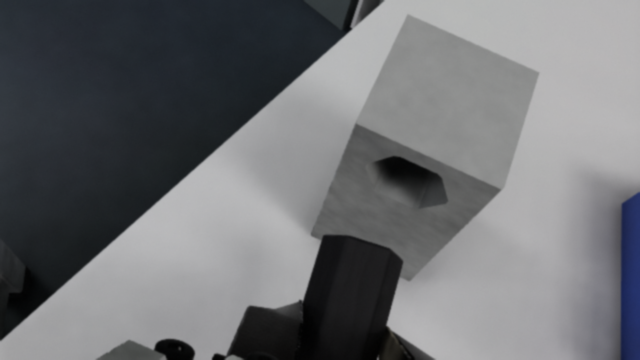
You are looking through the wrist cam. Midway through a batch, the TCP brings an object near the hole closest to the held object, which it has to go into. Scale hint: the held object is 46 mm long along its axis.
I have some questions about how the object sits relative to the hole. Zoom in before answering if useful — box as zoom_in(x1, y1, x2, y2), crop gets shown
zoom_in(260, 70, 550, 360)
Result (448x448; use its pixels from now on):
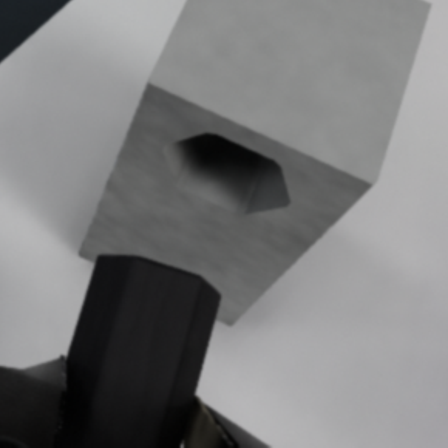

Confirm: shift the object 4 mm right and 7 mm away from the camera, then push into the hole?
No. That move goes the wrong way. Tilt the object's rear end 6° left and 15° towards the camera, pivoting on its leading end. Shift the object 4 mm right and 7 mm towards the camera. Then slide it straight in.

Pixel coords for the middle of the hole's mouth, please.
(226, 175)

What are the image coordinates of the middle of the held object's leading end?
(160, 271)

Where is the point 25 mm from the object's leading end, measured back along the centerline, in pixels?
(118, 417)

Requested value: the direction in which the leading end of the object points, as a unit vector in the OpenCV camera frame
[0.29, -0.93, 0.24]

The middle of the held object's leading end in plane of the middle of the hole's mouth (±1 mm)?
no

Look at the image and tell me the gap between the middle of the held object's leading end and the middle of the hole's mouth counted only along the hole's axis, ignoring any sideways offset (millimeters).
19 mm

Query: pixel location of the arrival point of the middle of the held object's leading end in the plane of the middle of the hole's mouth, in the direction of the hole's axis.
(197, 184)

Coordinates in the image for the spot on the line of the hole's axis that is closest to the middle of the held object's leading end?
(189, 266)
